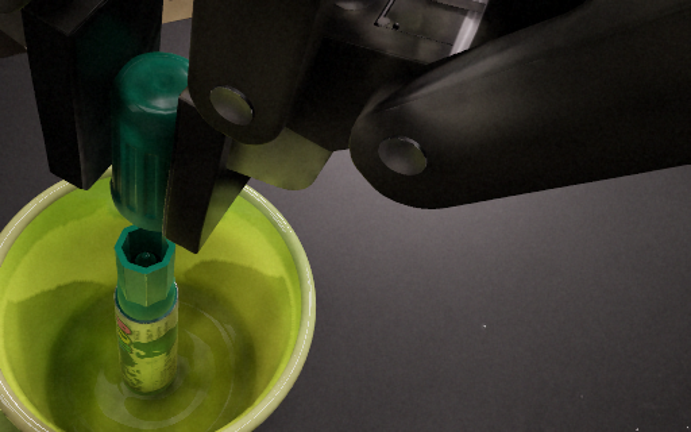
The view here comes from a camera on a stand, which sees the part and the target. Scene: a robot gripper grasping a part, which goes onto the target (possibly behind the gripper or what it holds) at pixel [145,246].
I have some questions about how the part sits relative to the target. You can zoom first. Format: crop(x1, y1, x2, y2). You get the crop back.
crop(50, 40, 320, 310)
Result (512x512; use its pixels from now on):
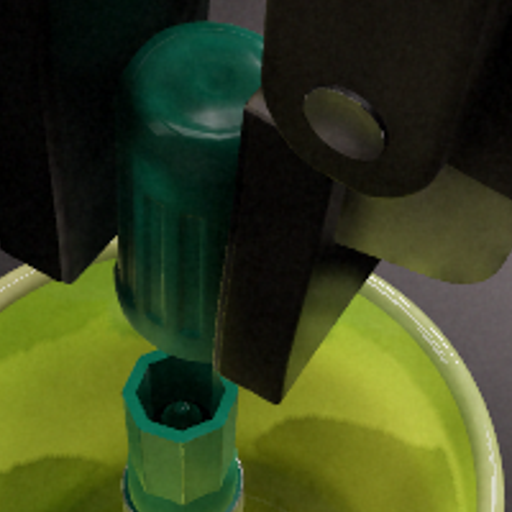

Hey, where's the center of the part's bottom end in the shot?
(208, 286)

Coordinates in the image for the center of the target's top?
(180, 391)

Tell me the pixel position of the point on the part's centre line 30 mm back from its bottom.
(213, 106)

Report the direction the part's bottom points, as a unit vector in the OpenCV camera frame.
[-0.27, 0.44, 0.86]

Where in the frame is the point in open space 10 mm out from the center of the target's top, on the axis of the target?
(179, 354)

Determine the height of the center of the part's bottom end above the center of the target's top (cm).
2.53 cm

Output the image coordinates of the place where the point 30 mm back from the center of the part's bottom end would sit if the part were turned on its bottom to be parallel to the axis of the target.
(212, 101)

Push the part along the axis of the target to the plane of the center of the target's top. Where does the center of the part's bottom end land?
(207, 389)

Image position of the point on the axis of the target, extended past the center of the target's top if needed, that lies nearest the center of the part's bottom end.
(178, 287)

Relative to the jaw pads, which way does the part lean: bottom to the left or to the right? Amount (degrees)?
Right, 1°
